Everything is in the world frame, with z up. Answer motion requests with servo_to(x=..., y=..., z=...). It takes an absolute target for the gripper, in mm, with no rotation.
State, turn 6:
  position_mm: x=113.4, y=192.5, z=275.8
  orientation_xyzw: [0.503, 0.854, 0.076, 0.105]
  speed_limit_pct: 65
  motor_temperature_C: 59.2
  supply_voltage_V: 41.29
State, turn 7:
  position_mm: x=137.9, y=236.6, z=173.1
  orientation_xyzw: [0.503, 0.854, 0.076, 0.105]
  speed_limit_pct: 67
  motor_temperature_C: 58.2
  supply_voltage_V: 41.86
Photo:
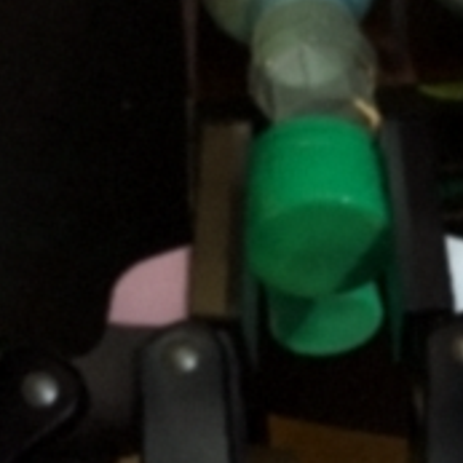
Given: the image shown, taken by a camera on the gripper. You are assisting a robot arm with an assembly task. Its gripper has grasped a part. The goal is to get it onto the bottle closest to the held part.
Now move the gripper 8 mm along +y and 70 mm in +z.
servo_to(x=137.9, y=244.6, z=243.1)
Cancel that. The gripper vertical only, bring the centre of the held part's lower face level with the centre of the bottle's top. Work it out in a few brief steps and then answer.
Now at x=137.9, y=236.6, z=173.1
Move by x=0.0, y=0.0, z=-10.4
x: 137.9 + 0.0 = 137.9
y: 236.6 + 0.0 = 236.6
z: 173.1 - 10.4 = 162.7
Answer: servo_to(x=137.9, y=236.6, z=162.7)
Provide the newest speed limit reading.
67%
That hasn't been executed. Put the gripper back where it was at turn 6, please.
servo_to(x=113.4, y=192.5, z=275.8)
